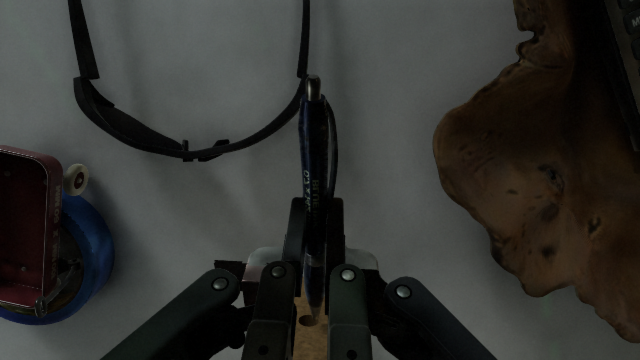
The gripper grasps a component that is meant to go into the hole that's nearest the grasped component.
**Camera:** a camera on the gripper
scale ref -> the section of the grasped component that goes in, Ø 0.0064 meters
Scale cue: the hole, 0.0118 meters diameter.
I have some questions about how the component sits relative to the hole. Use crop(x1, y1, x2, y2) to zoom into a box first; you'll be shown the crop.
crop(260, 250, 370, 360)
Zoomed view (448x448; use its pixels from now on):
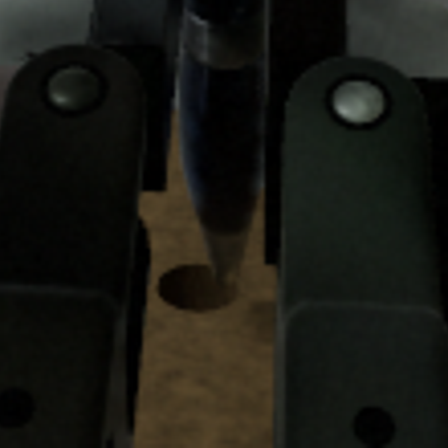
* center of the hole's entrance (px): [197, 287]
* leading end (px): [226, 280]
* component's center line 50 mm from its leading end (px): [224, 42]
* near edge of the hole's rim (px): [196, 312]
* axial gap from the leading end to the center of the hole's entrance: 6.1 mm
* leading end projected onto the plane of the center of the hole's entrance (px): [224, 319]
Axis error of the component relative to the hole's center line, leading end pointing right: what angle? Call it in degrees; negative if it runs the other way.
2
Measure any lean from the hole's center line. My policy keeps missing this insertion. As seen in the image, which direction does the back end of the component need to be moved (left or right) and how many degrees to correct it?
Right, 2 degrees
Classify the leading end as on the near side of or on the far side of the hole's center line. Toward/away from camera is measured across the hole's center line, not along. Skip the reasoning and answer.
near side
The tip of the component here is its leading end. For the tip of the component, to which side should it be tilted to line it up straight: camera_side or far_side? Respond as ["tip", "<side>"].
["tip", "camera_side"]
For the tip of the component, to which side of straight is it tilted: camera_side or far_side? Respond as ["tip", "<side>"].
["tip", "far_side"]
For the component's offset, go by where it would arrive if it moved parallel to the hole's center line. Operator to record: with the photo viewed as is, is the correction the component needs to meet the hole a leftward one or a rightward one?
Leftward
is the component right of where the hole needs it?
yes
